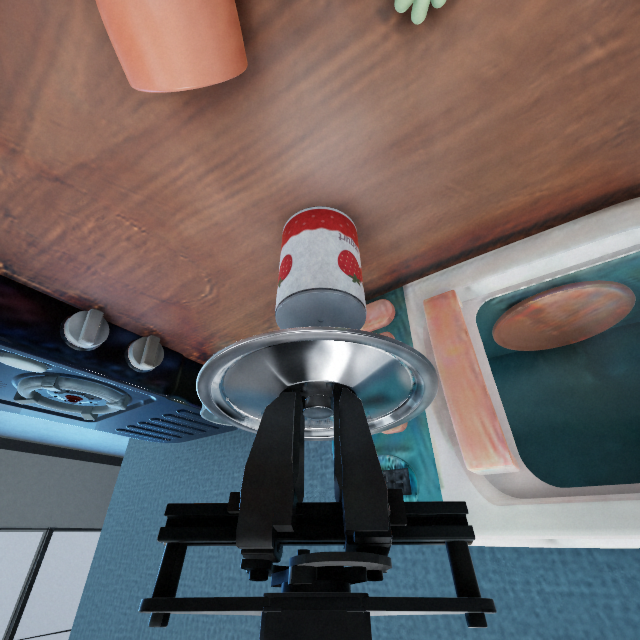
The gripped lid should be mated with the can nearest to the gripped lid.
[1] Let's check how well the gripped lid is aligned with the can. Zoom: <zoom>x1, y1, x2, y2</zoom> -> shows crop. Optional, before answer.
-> <zoom>180, 200, 460, 480</zoom>
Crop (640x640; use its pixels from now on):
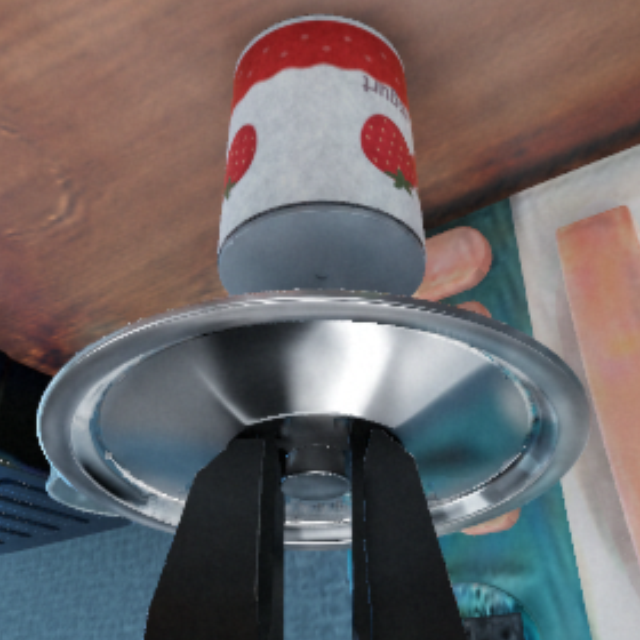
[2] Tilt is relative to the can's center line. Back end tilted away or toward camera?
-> toward
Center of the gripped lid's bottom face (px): (315, 439)
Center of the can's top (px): (322, 276)
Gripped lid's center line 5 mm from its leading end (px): (315, 464)
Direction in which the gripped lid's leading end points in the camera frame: [-0.01, -0.77, 0.63]
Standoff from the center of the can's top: 36.4 mm
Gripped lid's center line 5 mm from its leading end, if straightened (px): (315, 465)
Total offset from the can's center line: 1.8 mm
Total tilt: 6 degrees
